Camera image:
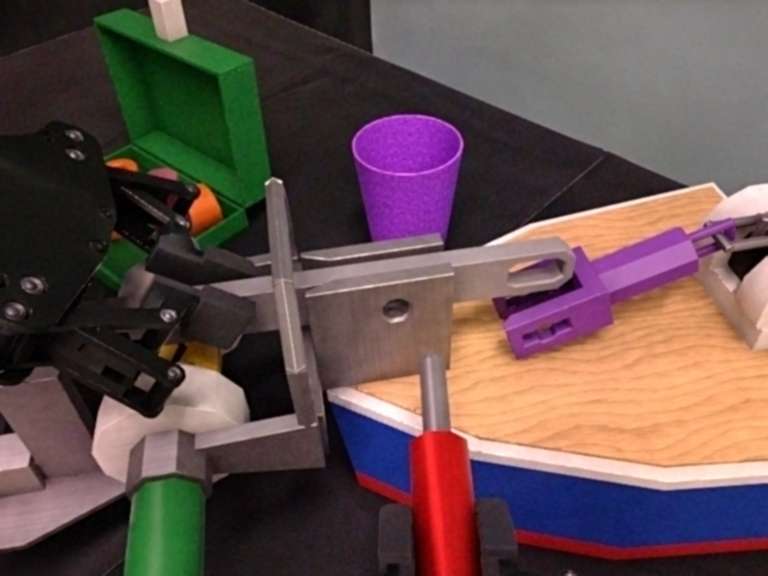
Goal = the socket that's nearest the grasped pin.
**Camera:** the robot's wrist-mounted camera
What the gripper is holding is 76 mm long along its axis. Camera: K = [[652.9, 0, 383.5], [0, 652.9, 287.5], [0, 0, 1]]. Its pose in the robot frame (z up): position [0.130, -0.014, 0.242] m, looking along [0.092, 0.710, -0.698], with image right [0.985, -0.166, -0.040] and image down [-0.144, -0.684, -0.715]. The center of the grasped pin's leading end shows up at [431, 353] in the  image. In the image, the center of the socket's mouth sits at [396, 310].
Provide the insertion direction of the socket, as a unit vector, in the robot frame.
[0.00, 1.00, 0.01]
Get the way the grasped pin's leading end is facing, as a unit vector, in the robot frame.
[0.16, 0.99, 0.02]
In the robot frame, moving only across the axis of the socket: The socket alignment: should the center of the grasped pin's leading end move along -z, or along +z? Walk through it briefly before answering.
Move right ≈ -7.2 mm, along [0.99, 0.00, 0.17]
Move farther from the camera ≈ 1.1 mm, along [0.17, 0.01, -0.99]
z: -7.2 × 0.17 + 1.1 × -0.99 = -2.3 mm
So: -z
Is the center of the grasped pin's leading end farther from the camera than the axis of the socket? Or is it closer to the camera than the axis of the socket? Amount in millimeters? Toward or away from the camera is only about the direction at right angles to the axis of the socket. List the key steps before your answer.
Leading end at [431, 353], socket at [396, 310]
Gap along the axis ≈ 22.7 mm
Pushed straight in, it lands at [416, 302]
Its miss has a component of 2.2 px closer to the camera
Scale that way ≈ 1.99 px/mm
Offset = 2.2 / 1.99 = 1.1 mm
So: closer, 1.1 mm
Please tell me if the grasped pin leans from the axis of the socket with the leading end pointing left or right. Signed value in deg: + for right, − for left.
9
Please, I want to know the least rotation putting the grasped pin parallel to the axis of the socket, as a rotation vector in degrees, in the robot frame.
[-1, 0, 9]
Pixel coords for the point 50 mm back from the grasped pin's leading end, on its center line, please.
[442, 501]
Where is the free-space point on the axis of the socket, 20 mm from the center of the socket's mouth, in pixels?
[408, 354]
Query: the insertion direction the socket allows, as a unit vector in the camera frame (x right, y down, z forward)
[-0.17, -0.69, 0.71]
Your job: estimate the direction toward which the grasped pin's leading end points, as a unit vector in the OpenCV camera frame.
[-0.01, -0.71, 0.70]
